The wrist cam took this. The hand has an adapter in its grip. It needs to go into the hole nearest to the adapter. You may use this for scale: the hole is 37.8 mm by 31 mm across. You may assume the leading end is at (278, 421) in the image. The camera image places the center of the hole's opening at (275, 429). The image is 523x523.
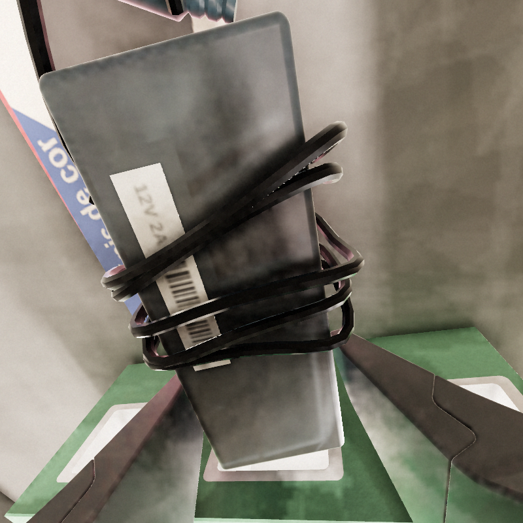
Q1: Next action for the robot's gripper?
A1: Twist the adapter 11° clockwise, as seen from its rear end. Move the adapter 2.2 mm to the left and 5.8 mm away from the viewer. Then slide it straight in.
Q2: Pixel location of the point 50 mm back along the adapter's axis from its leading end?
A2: (239, 284)
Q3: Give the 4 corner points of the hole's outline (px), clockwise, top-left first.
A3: (236, 401), (324, 395), (329, 469), (216, 471)
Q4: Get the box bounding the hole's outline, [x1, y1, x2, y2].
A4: [216, 395, 329, 471]
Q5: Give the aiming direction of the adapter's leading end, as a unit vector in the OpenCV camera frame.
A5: [0.21, 0.85, 0.48]
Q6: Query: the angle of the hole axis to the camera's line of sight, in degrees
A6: 40°
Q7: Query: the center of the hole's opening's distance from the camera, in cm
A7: 11.2 cm
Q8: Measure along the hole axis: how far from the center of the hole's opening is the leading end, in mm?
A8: 10.3 mm
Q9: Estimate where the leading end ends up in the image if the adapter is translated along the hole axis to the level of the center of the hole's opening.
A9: (284, 440)
